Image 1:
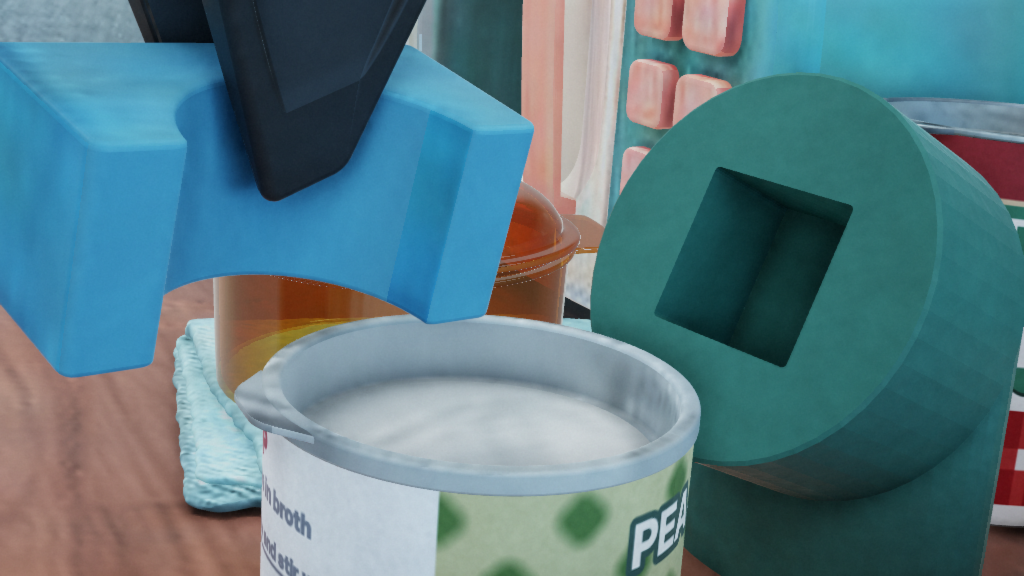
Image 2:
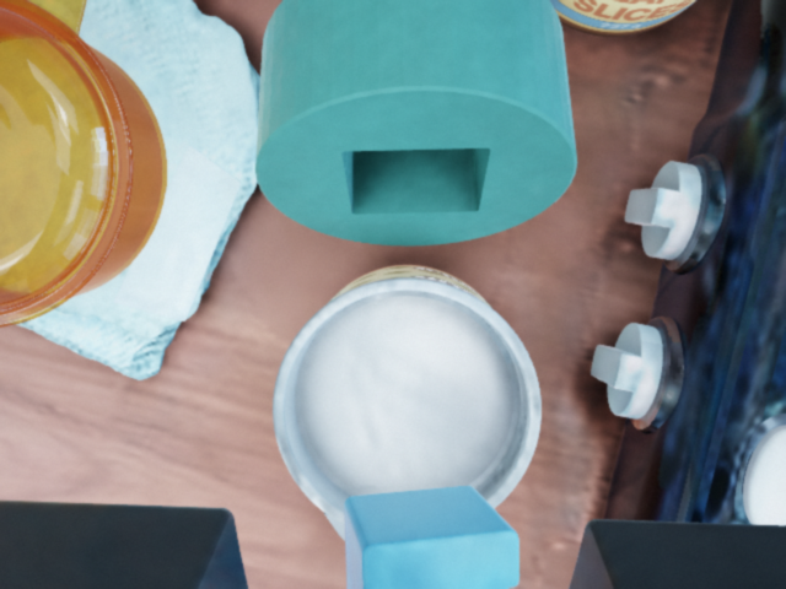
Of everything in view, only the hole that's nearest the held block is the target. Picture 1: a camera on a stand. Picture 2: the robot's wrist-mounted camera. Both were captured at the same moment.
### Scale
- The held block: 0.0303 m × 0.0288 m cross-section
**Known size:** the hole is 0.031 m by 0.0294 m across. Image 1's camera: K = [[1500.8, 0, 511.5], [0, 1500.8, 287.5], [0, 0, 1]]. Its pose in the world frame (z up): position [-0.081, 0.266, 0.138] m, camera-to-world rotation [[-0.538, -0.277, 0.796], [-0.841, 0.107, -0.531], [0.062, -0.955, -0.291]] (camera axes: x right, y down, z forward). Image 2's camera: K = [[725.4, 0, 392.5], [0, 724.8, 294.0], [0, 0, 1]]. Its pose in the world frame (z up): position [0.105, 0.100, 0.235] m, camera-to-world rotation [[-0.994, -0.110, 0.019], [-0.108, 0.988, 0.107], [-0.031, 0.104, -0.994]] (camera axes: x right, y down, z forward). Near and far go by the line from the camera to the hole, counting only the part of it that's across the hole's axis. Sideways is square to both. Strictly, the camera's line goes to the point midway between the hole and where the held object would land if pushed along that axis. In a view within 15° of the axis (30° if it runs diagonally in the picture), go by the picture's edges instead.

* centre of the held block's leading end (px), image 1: [449, 177]
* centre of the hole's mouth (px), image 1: [749, 262]
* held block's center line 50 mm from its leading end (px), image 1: [120, 200]
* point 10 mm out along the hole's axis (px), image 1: [717, 245]
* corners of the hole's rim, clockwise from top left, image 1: [717, 165], [854, 206], [784, 368], [652, 315]
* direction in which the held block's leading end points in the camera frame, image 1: [0.76, -0.10, 0.65]
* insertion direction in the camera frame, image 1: [0.66, 0.28, 0.70]
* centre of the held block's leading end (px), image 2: [425, 511]
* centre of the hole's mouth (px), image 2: [415, 183]
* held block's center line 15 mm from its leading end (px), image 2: [426, 582]
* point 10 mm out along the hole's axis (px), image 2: [416, 224]
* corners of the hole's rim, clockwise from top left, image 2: [341, 151], [490, 147], [478, 211], [352, 214]
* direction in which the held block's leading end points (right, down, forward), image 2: [-0.03, -1.00, -0.06]
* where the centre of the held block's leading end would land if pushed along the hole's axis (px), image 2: [416, 203]
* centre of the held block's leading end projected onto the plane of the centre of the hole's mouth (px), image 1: [728, 314]
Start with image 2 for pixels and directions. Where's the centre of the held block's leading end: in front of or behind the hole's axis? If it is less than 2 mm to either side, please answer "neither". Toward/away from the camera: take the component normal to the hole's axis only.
behind
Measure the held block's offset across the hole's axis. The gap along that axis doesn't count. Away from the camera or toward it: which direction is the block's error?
Away from the camera.
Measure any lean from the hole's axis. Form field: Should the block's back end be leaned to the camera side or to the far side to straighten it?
The back end should be leaned 23° to the camera side.
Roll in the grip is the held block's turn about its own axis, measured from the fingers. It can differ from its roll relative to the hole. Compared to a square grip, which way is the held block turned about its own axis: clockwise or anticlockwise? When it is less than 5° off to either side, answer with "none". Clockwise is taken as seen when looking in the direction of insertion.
clockwise
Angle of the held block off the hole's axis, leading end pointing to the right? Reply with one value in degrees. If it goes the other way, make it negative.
0
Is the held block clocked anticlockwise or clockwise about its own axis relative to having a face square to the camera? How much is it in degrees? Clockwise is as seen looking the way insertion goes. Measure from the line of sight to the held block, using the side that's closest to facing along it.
clockwise, 13°
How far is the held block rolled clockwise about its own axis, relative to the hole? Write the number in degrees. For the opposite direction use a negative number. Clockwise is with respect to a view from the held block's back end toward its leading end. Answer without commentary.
12
